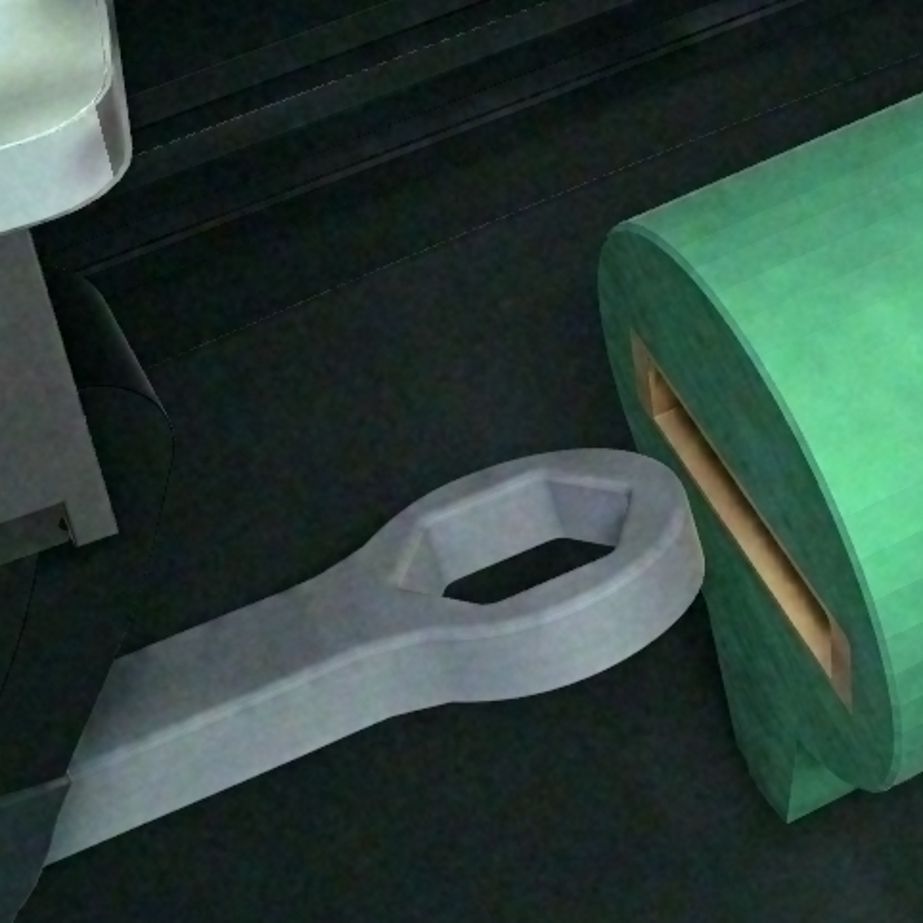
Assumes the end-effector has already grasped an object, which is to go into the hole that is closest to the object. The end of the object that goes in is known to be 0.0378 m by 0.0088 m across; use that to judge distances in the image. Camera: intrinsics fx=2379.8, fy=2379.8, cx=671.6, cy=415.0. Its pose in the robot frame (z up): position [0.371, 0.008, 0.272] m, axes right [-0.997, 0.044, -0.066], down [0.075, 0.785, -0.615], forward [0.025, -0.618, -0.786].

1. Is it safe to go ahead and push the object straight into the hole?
Not yet. Turn the object 27.7 degrees clockwise, as seen from its back end. Shift the object 4 mm toward the bottom of the picture and 3 mm toward the viewer. Then slide it straight in.

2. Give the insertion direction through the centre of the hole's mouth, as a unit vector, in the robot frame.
[-0.90, -0.43, 0.00]

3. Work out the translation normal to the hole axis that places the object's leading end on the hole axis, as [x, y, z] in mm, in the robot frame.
[-2.0, 4.3, 0.4]

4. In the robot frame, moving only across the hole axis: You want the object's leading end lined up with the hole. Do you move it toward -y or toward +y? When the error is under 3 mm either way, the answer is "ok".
+y
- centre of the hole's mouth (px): (736, 512)
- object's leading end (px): (681, 500)
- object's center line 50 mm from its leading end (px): (254, 684)
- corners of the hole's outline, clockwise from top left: (646, 352), (830, 619), (831, 680), (653, 418)
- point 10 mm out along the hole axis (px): (655, 550)
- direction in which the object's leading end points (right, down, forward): [0.89, -0.38, 0.25]
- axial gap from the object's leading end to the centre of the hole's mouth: 4 mm
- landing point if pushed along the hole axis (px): (715, 484)
